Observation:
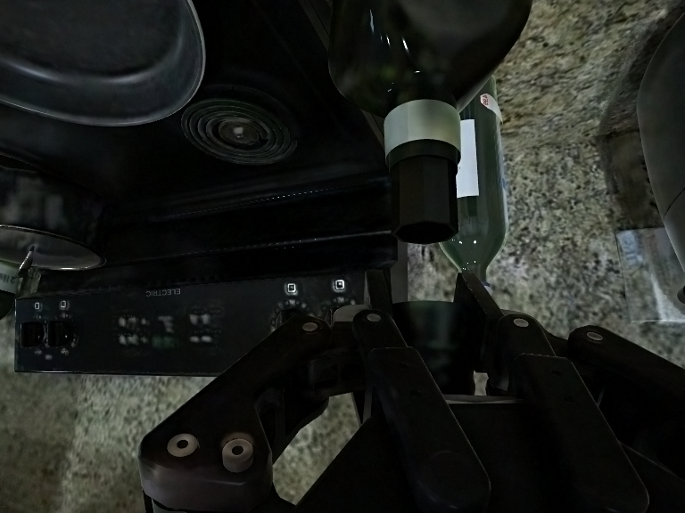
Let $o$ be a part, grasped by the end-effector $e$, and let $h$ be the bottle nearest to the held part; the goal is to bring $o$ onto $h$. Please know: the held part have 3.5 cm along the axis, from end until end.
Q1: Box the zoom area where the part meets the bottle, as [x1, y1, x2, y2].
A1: [320, 220, 540, 440]
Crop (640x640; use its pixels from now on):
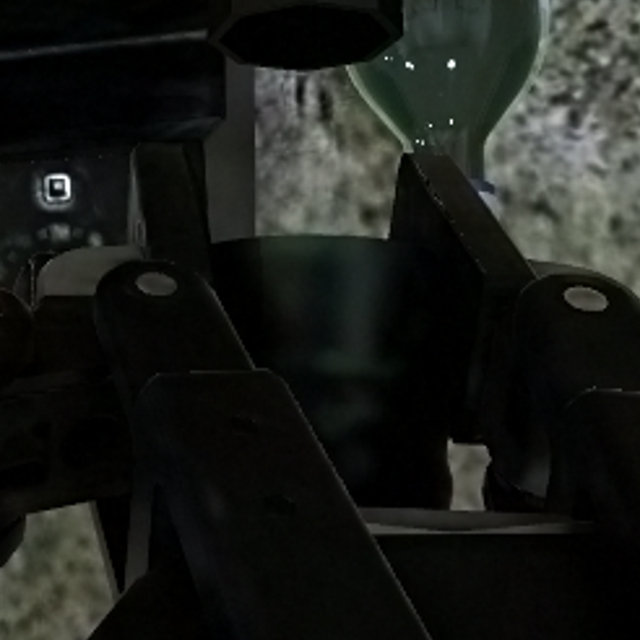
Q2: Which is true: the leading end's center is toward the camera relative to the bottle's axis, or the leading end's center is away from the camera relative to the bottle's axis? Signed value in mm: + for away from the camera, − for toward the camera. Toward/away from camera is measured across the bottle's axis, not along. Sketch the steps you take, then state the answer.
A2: Leading end at [308, 261], bottle at [303, 38]
Gap along the axis ≈ 30.3 mm
Pushed straight on, it lands at [303, 33]
Its miss has a component of 4.7 px toward the camera
Scale that way ≈ 2.84 px/mm
Offset = 4.7 / 2.84 = 1.7 mm
Answer: -1.7
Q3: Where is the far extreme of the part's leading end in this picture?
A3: [309, 283]
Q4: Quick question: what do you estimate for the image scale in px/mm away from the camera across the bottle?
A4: 2.8
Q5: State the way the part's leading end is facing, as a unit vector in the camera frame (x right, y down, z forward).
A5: [0.03, -0.95, 0.32]
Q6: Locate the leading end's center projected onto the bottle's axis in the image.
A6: [308, 263]
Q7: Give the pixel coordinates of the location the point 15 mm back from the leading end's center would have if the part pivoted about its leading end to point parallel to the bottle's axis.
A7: [311, 384]
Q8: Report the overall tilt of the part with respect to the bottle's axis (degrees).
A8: 1°
